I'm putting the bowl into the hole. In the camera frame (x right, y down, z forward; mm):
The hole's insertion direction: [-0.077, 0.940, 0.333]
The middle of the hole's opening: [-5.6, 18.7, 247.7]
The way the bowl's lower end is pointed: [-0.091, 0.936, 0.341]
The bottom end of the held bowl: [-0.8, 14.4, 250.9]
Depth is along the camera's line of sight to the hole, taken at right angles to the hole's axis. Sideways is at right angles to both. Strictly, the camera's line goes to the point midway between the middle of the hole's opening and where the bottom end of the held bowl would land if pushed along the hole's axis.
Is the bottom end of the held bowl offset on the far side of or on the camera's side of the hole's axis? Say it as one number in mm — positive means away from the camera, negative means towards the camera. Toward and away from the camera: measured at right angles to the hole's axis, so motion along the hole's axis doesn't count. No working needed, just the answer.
4.5
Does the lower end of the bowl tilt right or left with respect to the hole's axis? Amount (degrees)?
left, 1°
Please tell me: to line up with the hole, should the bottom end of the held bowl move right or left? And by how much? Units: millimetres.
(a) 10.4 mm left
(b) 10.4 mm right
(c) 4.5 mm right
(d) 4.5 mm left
d
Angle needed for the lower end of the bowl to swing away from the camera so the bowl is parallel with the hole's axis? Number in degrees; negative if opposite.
0
